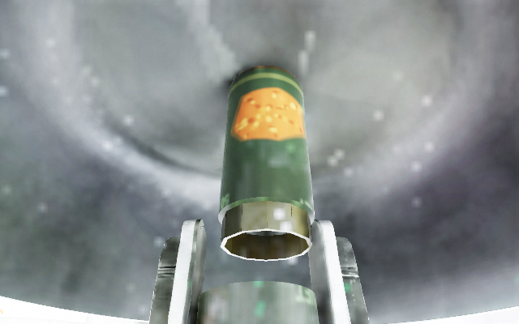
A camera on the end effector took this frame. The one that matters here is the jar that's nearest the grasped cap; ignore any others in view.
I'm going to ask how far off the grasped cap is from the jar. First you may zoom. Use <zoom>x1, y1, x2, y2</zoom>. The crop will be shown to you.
<zoom>170, 144, 350, 324</zoom>
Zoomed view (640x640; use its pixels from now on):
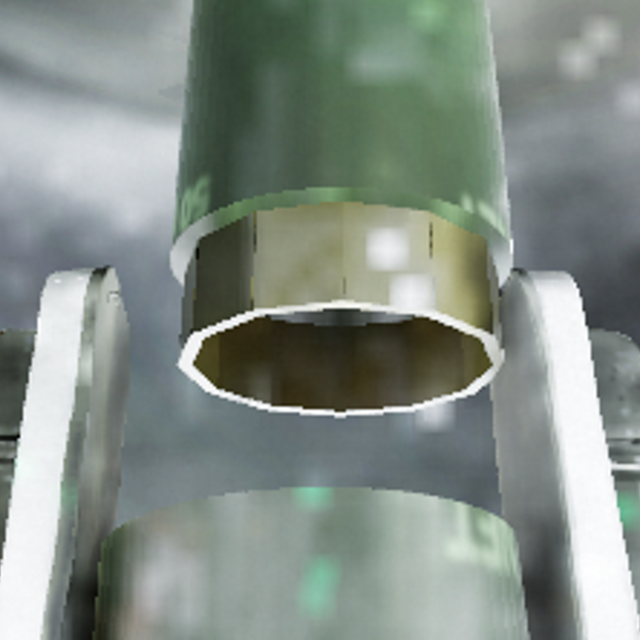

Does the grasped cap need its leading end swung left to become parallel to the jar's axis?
No

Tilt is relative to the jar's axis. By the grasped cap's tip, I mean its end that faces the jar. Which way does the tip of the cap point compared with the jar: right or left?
Left

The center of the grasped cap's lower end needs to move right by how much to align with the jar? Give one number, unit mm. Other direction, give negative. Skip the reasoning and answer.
3.2

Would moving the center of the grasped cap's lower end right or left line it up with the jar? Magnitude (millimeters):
Right, 3.2 mm

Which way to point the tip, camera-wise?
Toward the camera.

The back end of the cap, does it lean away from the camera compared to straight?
No

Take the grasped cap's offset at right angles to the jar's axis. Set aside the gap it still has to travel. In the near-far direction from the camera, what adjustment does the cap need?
Move it farther from the camera.
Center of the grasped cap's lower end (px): [309, 555]
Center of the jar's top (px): [342, 366]
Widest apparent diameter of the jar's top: 325 px
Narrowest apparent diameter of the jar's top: 112 px
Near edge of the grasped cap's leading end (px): [306, 487]
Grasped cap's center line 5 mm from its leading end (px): [310, 611]
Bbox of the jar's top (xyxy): [180, 303, 505, 416]
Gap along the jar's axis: 20.7 mm
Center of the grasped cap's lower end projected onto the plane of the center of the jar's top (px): [313, 346]
